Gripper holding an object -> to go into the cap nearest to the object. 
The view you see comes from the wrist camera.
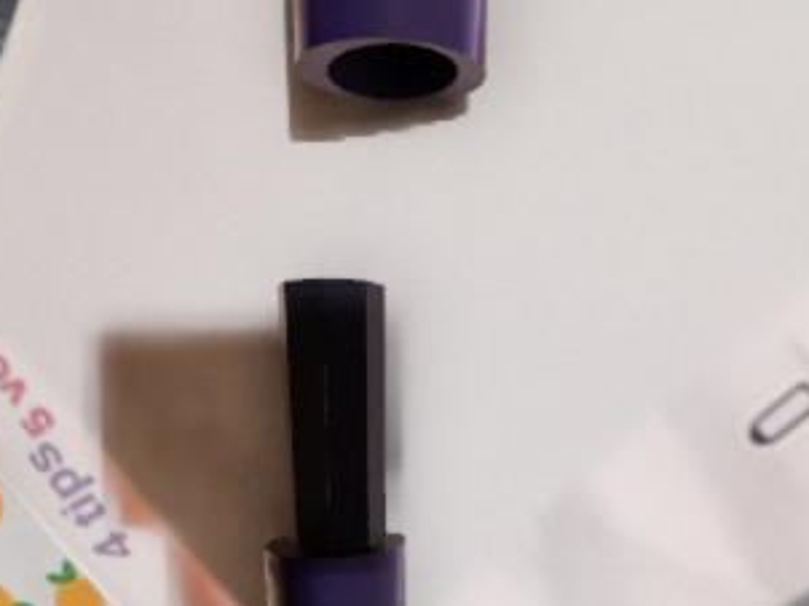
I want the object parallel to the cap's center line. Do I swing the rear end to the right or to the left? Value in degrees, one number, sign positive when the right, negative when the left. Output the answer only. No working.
0
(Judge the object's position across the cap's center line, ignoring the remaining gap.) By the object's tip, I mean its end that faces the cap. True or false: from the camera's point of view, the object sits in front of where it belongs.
False
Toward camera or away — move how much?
4 mm toward the camera.
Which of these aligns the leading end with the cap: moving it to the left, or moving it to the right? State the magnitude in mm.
8 mm right
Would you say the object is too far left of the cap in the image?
Yes
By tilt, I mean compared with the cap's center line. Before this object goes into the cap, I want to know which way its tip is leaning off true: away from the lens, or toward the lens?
Away from the lens
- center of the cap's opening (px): (392, 73)
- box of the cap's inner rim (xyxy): [327, 41, 458, 98]
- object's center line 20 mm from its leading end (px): (334, 445)
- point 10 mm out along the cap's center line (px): (392, 178)
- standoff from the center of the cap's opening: 21 mm
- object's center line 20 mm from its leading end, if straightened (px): (335, 445)
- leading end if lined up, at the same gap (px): (392, 282)
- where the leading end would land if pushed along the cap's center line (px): (324, 86)
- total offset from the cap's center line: 9 mm
